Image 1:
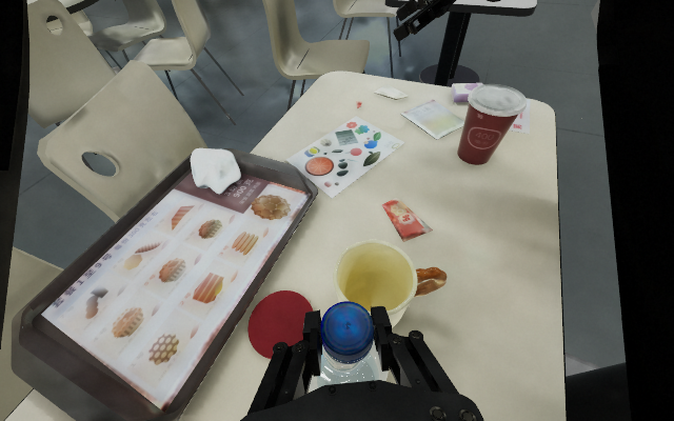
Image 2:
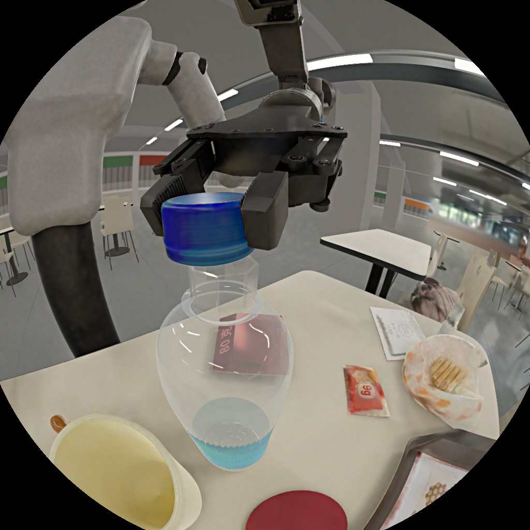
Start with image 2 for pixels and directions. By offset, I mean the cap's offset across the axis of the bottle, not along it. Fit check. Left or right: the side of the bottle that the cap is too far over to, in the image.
Left
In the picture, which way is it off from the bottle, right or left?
left
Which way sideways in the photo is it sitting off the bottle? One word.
left
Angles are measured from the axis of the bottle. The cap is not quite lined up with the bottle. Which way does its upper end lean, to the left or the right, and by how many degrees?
To the left, 4°
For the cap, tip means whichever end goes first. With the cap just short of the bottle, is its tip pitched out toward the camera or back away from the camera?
Back away from the camera
